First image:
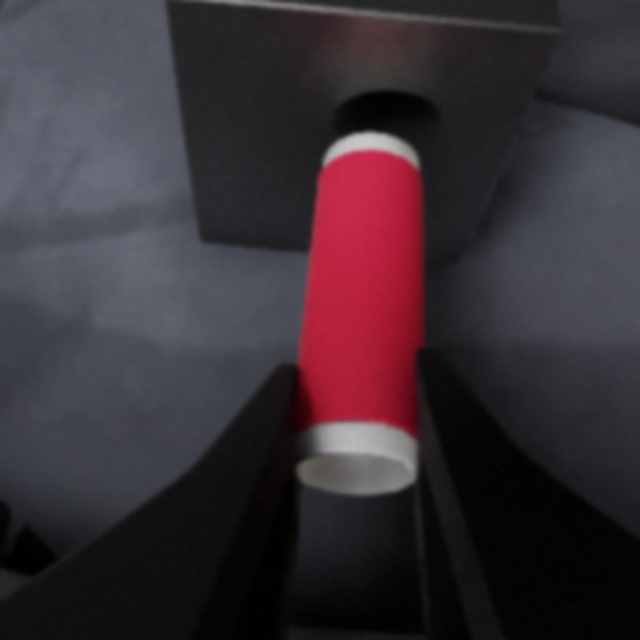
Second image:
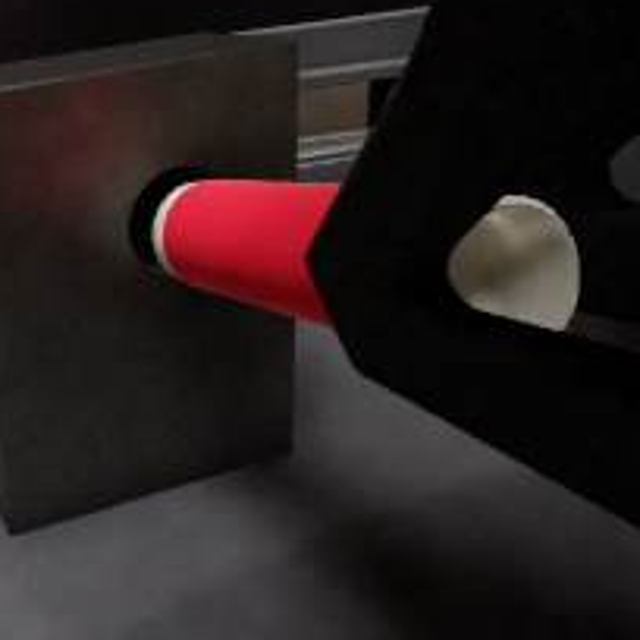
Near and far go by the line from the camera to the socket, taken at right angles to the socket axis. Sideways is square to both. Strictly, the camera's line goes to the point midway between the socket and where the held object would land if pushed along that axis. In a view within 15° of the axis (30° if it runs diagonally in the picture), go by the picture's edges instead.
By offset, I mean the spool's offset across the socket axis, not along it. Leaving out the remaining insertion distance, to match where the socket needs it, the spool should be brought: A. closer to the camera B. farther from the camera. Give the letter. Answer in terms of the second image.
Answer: B

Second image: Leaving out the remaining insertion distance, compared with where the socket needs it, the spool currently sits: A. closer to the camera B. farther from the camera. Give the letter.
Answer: A

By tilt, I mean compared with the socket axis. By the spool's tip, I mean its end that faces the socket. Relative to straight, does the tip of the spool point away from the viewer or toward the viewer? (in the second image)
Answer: away

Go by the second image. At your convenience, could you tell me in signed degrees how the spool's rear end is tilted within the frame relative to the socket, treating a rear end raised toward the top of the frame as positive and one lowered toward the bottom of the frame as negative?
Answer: +8.7°
